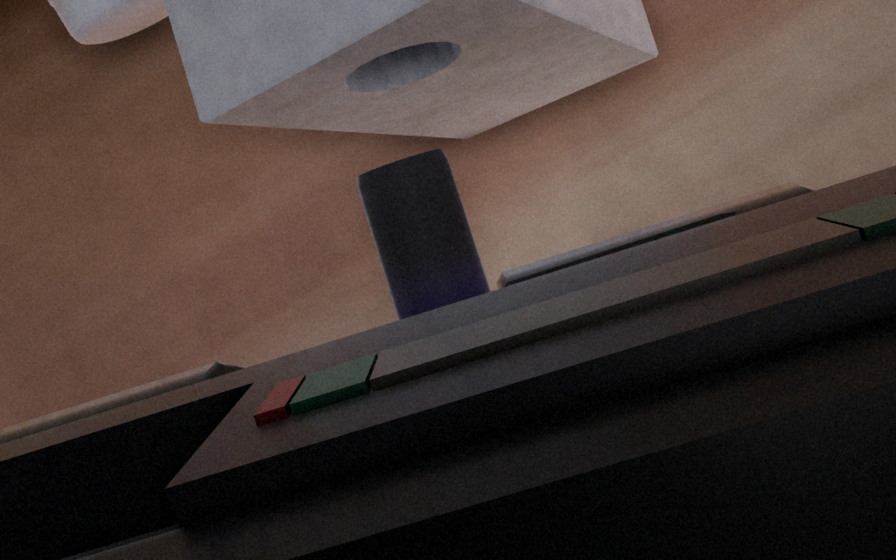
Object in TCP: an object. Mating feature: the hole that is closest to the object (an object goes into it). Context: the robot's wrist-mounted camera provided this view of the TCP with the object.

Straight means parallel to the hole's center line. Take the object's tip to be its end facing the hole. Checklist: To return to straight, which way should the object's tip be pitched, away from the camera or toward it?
The tip should be pitched 7° away from the camera.

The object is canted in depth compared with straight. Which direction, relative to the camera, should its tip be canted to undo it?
Away from the camera

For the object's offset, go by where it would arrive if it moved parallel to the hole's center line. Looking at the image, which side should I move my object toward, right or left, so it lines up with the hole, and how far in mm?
Right, 4.7 mm

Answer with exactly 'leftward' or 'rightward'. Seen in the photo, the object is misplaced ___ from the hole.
leftward

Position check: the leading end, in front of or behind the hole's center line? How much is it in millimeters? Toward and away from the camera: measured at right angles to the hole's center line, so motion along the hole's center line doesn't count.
In front, 0.1 mm

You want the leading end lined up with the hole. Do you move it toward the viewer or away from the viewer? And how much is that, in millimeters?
Away, 0.1 mm
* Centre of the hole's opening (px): (403, 68)
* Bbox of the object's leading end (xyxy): [354, 148, 444, 178]
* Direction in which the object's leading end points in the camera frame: [-0.32, -0.95, -0.08]
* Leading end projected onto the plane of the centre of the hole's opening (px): (372, 77)
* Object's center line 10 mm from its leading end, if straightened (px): (419, 228)
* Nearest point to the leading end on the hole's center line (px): (429, 153)
